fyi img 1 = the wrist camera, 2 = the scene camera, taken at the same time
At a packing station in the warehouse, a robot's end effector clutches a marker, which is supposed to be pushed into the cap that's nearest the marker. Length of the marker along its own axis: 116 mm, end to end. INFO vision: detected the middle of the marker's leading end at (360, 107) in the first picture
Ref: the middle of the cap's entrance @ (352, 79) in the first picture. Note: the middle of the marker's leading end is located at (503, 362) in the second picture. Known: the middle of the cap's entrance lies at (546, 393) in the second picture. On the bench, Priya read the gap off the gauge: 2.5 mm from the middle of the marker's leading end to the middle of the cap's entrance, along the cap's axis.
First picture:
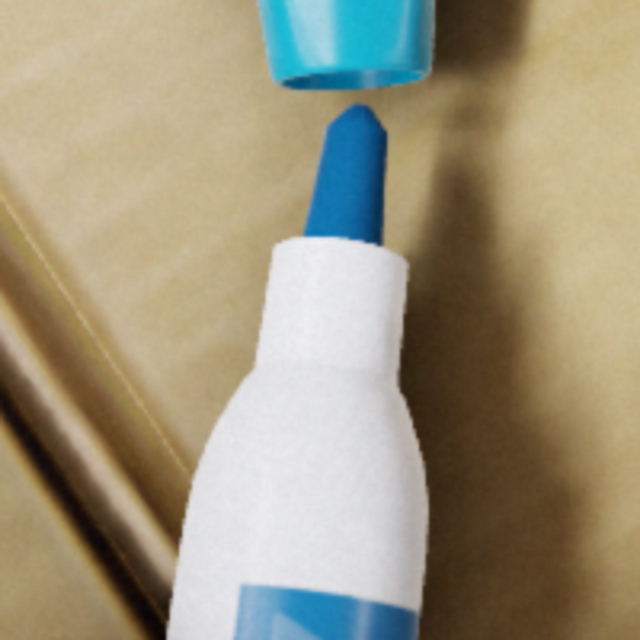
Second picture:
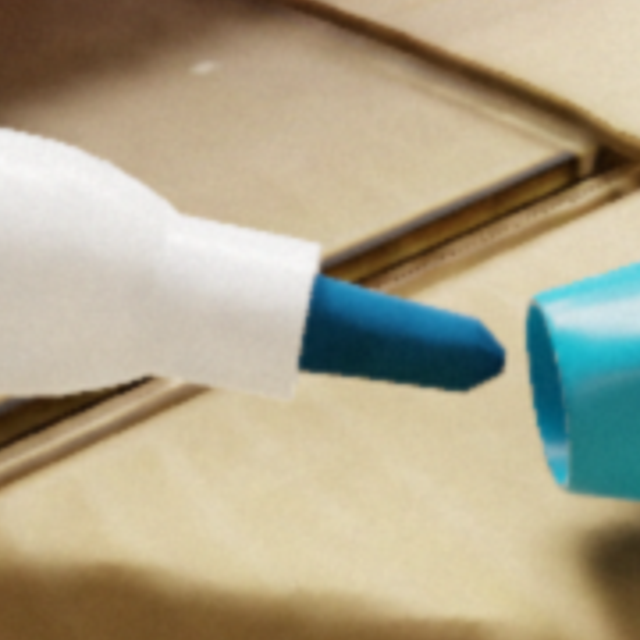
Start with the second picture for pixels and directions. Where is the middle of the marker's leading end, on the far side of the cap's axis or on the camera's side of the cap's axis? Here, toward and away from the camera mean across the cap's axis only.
Camera's side
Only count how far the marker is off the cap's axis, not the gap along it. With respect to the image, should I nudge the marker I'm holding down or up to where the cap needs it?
down
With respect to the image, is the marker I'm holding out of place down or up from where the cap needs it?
up
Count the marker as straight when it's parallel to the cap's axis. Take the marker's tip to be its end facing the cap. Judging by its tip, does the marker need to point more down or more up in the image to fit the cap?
up
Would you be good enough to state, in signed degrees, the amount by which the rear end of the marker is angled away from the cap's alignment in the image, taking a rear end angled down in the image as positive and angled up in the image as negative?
-18°
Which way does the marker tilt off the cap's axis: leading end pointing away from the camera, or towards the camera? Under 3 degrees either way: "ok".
ok
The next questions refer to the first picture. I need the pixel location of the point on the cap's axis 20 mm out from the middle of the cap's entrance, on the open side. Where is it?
(368, 338)
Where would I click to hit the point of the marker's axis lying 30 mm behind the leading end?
(310, 497)
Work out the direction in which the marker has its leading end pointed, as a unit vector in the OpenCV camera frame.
[0.11, -0.96, 0.26]
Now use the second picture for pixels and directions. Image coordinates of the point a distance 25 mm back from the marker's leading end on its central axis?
(107, 283)
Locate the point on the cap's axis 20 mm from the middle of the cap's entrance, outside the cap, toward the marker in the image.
(223, 425)
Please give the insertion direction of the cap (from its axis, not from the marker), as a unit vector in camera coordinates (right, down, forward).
[0.98, -0.13, -0.16]
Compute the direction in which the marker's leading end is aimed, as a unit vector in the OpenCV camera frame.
[0.96, 0.18, -0.21]
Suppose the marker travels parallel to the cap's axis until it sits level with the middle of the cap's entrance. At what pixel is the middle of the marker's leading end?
(546, 357)
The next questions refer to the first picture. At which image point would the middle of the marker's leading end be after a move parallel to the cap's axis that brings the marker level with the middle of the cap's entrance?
(358, 74)
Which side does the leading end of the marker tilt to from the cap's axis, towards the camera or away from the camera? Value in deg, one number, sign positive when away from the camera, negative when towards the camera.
15
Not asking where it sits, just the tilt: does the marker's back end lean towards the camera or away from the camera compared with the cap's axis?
Towards
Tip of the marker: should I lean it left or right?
Left.
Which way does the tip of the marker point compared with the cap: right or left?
Right
